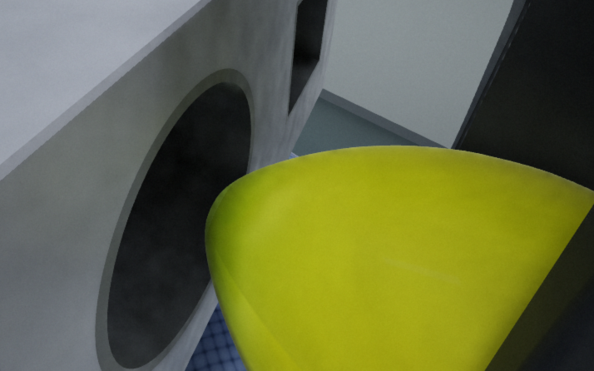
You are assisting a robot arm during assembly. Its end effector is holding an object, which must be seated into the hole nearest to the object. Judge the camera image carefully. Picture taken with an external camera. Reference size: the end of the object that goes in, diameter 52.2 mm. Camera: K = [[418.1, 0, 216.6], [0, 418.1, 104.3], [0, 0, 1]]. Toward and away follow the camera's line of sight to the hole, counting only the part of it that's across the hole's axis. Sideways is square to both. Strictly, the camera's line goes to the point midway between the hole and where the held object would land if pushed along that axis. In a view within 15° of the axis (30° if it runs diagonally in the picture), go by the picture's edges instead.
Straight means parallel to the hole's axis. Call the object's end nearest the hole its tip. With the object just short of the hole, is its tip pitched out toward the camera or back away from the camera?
Out toward the camera

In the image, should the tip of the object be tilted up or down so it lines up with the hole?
down

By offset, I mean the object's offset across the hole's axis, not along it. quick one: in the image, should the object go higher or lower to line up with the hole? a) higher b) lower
b

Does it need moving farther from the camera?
Yes.
